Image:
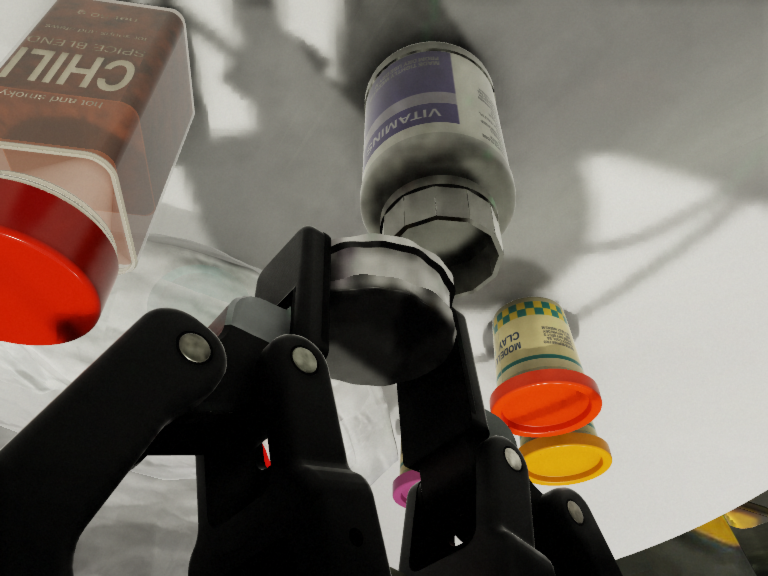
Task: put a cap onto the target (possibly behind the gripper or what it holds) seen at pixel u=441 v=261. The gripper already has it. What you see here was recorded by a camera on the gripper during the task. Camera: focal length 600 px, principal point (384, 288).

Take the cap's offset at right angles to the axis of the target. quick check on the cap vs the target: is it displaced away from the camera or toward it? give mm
toward the camera, 9.7 mm

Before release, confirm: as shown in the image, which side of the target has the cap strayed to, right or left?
Left

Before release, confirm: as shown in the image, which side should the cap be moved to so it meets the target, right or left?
Right

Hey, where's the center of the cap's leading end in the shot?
(372, 292)

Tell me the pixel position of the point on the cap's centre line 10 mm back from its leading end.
(371, 325)

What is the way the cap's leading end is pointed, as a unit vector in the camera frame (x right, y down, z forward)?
[0.02, -0.75, 0.66]

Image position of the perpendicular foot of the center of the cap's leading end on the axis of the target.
(446, 315)

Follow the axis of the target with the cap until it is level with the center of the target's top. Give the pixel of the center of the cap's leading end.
(373, 238)
